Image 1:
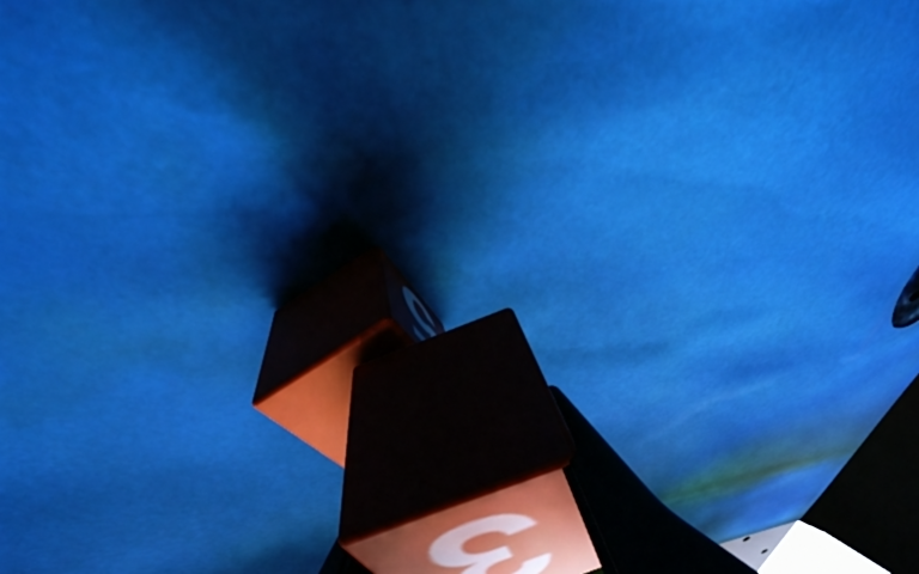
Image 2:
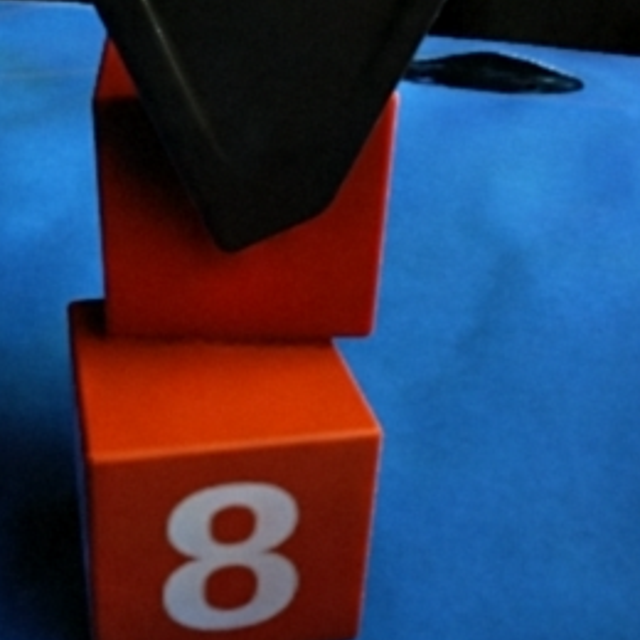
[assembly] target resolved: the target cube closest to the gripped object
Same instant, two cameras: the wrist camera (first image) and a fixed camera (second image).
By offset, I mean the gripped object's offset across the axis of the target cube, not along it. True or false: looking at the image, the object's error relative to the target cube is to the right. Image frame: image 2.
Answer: True

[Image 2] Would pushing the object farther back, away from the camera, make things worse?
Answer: Yes

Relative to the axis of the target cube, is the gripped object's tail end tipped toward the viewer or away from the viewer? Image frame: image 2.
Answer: toward

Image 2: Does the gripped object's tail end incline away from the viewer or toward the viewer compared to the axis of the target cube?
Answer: toward

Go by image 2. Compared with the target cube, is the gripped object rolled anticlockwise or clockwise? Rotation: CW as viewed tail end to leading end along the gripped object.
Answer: clockwise
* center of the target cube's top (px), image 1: (370, 407)
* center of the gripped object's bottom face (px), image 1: (459, 389)
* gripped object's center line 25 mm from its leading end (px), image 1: (486, 520)
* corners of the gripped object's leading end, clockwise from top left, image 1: (350, 365), (510, 303), (549, 408), (418, 457)
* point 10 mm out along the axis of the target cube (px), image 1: (373, 451)
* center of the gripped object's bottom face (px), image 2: (233, 266)
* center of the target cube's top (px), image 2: (208, 356)
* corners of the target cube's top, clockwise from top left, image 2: (64, 297), (303, 278), (387, 431), (82, 459)
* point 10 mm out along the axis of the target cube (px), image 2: (209, 277)
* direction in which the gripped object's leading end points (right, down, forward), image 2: [0.04, 0.86, 0.50]
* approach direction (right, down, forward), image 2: [0.02, 0.90, 0.44]
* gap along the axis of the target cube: 1.8 mm
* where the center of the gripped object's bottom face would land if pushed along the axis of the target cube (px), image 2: (233, 279)
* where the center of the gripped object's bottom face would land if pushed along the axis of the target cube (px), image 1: (456, 382)
